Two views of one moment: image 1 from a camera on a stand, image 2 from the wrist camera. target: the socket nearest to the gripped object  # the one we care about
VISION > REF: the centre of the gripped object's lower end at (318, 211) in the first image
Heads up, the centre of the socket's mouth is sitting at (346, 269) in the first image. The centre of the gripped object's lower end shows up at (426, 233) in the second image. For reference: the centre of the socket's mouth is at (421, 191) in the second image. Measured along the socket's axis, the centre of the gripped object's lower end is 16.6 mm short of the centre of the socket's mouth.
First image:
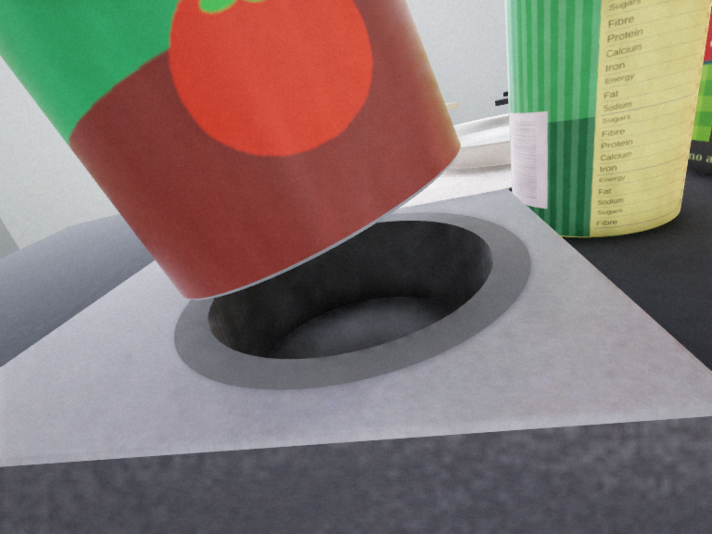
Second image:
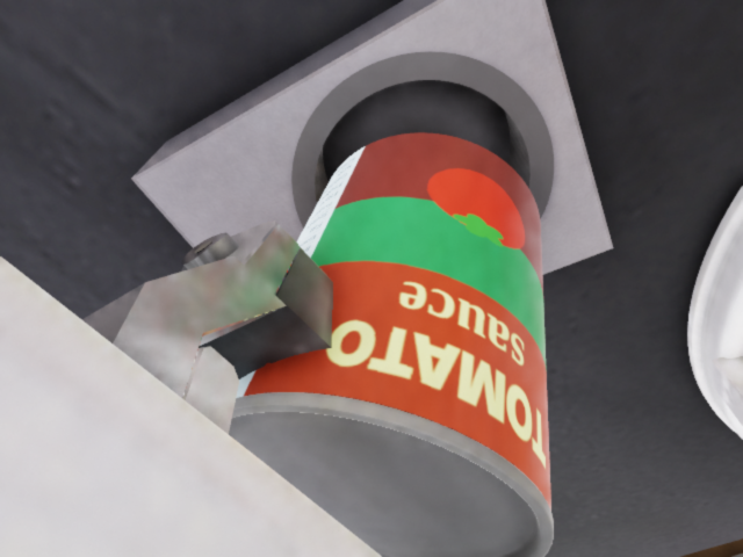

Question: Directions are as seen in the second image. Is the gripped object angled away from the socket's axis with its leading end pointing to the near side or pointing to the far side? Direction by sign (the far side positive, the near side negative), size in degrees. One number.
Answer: -4

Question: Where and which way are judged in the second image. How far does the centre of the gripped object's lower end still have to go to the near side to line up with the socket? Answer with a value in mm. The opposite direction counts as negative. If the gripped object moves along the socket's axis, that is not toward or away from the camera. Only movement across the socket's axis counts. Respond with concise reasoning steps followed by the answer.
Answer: The second image: leading end at (426, 233), socket at (421, 191)
The first image: leading end at (318, 211), socket at (346, 269)
Let g be the gap along the axis, d the offset away from the second image's camera, and s the offset to the right in the second image
s ≈ -0.5 mm
In the second image it looks 12.1 mm out along the axis: 0.45 g + 0.89 d = 12.1
In the first image it looks 13.6 mm out along the axis: 0.92 g - 0.34 d - 0.19 s = 13.6
Solving: g = 16.6 mm, d = 5.2 mm
Final answer: 5.2

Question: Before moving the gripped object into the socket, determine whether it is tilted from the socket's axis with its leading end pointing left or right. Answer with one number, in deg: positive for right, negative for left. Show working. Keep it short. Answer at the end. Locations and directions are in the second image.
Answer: Leading end at (426, 233)
50 mm back along its center line: (393, 371)
If it were straight, that would be at (445, 357)
The difference has a component of 55.0 px left
At about 4.67 px/mm, that's 55.0 / 4.67 = 11.8 mm
Its back end leans asin(11.8 / 50) = 14° that way, so its leading end points right
Final answer: 14
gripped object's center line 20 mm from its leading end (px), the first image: (269, 122)
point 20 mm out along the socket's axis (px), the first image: (326, 189)
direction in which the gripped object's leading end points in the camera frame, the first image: [0.45, 0.83, 0.34]
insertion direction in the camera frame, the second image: [0.01, -0.60, 0.80]
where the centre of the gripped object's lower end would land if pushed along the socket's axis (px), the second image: (421, 206)
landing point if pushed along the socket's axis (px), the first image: (336, 279)

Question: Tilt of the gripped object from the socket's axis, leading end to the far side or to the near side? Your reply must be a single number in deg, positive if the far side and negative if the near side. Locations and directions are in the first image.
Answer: -3

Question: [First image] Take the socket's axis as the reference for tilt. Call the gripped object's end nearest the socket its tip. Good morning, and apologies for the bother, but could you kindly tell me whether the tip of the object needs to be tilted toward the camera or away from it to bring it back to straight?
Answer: Away

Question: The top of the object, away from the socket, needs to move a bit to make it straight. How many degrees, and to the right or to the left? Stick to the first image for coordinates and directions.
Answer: 14° to the right

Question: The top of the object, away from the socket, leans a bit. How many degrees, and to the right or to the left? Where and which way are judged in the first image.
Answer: 14° to the left
